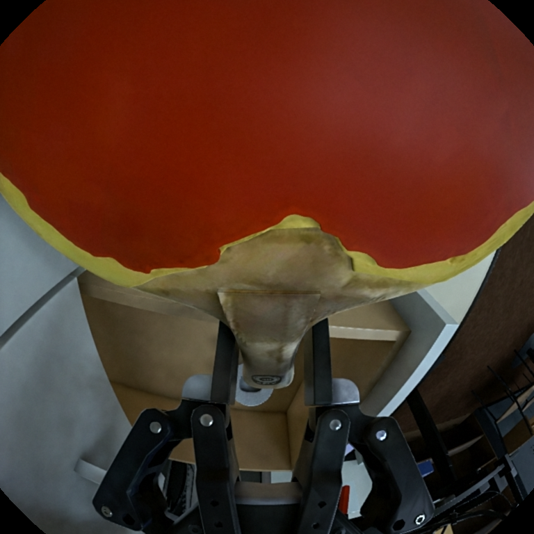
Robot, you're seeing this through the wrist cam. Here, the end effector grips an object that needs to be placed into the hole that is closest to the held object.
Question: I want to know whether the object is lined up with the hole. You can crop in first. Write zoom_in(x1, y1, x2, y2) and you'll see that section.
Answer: zoom_in(200, 240, 370, 410)
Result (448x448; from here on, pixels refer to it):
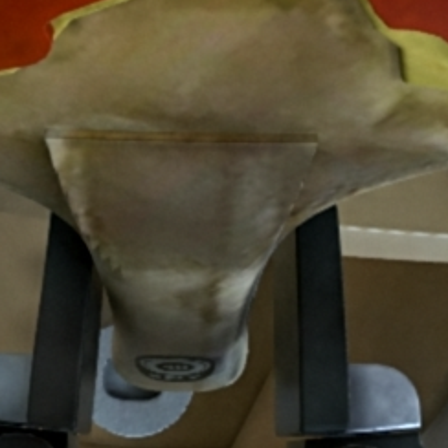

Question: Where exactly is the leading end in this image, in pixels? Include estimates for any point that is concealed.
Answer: (179, 344)

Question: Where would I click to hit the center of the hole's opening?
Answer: (133, 378)

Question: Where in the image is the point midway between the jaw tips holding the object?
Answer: (194, 217)

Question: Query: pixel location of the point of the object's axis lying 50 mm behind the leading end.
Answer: (187, 279)

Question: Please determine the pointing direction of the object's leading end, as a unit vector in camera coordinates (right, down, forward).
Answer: [-0.02, 0.62, 0.78]

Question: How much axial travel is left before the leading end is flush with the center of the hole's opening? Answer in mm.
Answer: Unclear when looking along the axis: probably 170 to 207 mm. A side view would settle it.

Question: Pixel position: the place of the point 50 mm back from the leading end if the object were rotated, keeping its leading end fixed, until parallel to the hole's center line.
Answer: (211, 320)

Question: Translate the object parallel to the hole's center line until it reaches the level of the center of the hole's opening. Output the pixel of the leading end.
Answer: (140, 374)

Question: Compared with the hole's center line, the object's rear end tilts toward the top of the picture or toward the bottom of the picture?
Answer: up

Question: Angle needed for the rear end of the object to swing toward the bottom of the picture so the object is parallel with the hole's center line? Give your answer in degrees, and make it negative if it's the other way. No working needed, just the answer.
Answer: 9

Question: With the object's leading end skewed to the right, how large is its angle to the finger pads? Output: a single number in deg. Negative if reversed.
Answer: 0

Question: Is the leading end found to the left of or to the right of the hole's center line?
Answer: right

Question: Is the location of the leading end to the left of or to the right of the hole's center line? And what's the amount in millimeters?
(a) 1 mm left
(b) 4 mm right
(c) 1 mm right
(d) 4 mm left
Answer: b
